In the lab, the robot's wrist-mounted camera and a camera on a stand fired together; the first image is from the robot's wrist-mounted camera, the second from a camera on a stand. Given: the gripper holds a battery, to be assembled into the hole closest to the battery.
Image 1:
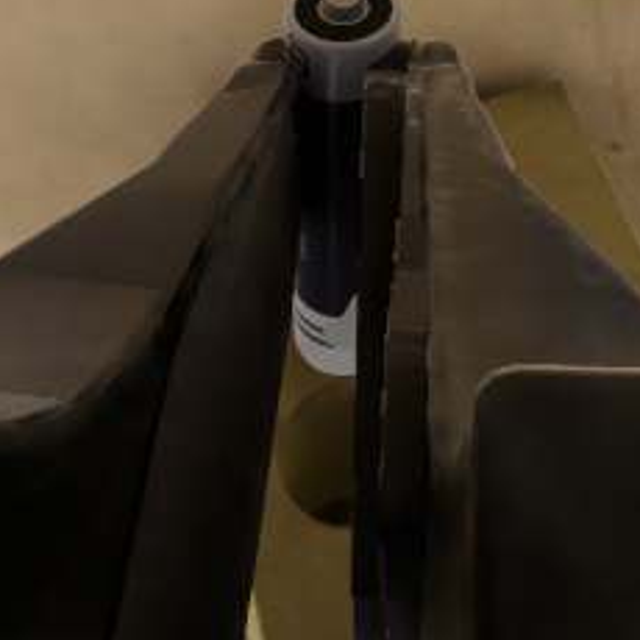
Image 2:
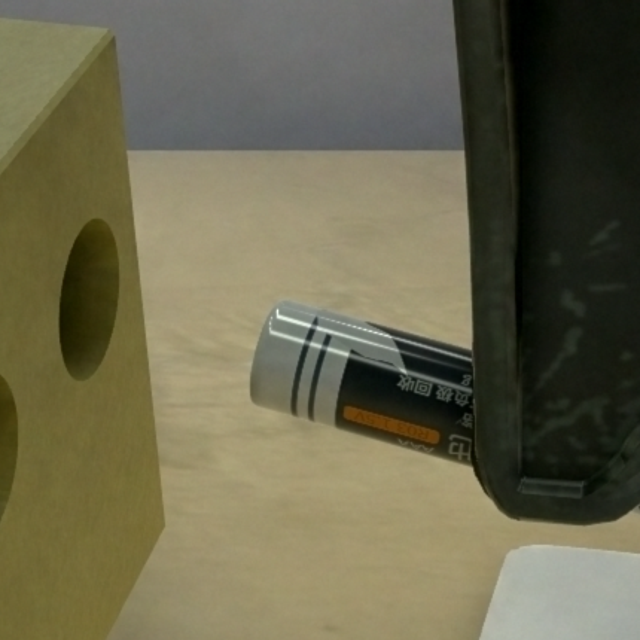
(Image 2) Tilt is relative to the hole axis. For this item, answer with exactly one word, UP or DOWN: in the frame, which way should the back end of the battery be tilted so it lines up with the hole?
UP

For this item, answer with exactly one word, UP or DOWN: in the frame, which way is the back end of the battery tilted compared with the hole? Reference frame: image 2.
DOWN

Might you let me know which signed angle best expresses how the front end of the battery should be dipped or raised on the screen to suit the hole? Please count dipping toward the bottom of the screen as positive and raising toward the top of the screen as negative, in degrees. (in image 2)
+8°

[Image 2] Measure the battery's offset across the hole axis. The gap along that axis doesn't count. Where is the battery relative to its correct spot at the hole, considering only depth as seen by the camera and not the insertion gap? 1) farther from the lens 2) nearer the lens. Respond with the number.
1

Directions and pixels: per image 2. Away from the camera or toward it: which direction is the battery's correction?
Toward the camera.

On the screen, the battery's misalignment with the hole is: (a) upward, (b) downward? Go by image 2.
(b) downward

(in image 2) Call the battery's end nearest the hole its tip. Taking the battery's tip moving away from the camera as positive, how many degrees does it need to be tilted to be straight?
2°

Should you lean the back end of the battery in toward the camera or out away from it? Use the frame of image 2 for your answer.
toward

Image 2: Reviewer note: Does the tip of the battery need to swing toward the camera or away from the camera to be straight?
The tip needs to swing 2° away from the camera.
